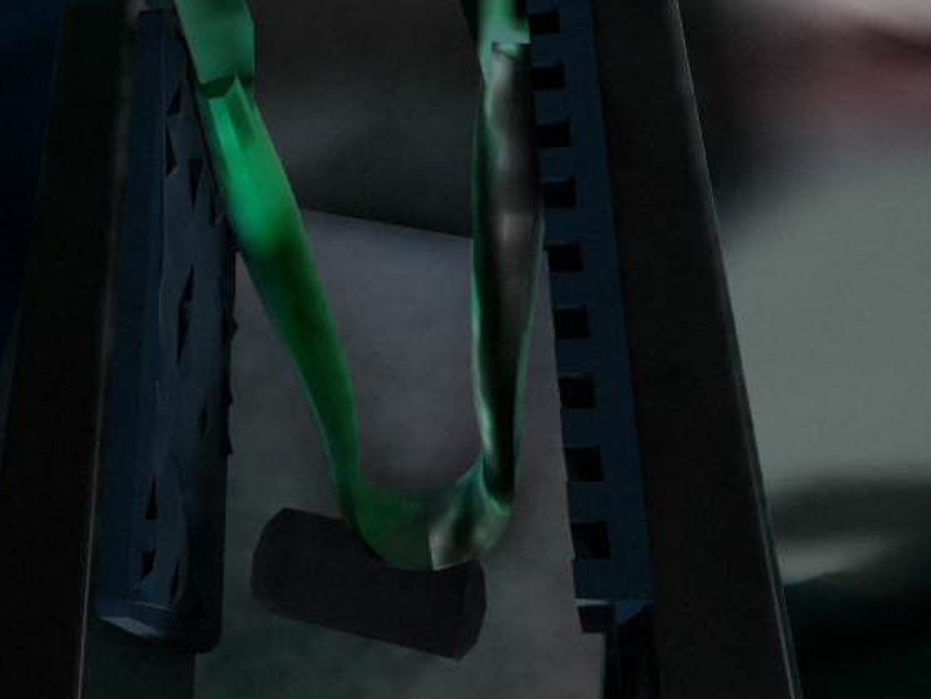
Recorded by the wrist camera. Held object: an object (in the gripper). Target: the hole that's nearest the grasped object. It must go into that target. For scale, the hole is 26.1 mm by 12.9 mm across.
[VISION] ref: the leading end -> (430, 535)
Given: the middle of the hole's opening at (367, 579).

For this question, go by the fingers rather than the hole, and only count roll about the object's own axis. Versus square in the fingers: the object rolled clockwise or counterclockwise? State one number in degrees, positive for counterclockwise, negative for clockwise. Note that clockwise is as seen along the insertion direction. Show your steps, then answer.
Across its leading end, its midline runs from (393, 540) to (467, 531)
Square in the fingers, that would run from (393, 534) to (468, 537)
So it's rolled about 9° counterclockwise
Answer: +9
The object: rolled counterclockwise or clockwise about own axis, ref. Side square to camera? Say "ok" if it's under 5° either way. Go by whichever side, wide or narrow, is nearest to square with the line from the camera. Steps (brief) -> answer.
Across its leading end, its midline runs from (393, 540) to (467, 531)
Square to the camera, that would run from (393, 539) to (467, 532)
So it's rolled about 2° counterclockwise
Answer: ok
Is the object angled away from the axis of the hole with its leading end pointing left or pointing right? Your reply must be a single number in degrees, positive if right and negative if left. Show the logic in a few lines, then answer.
Leading end at (430, 535)
50 mm back along its center line: (391, 261)
If it were straight, that would be at (474, 253)
The difference has a component of 80.9 px left
At about 11.76 px/mm, that's 80.9 / 11.76 = 6.9 mm
Its back end leans asin(6.9 / 50) = 8° that way, so its leading end points right
Answer: +8
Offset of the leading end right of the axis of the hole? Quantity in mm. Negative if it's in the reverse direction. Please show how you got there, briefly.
Leading end at (430, 535), hole at (367, 579)
Gap along the axis ≈ 1.9 mm
Pushed straight in, it lands at (429, 543)
Its miss has a component of 56.8 px right
Scale that way ≈ 9.09 px/mm
Offset = 56.8 / 9.09 = 6.2 mm
Answer: +6.2
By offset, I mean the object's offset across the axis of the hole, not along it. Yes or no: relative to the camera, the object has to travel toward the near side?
Yes
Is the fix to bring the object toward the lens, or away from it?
Toward the lens, 5.6 mm.
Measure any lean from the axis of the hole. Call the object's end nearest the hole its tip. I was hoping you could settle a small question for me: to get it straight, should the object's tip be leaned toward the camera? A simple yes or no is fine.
Yes
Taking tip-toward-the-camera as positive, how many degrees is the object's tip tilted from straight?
-2 degrees
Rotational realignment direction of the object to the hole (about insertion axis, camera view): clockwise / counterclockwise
clockwise
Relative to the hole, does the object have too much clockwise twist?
No.
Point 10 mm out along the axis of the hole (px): (371, 535)
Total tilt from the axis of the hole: 8°
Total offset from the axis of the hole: 8.4 mm
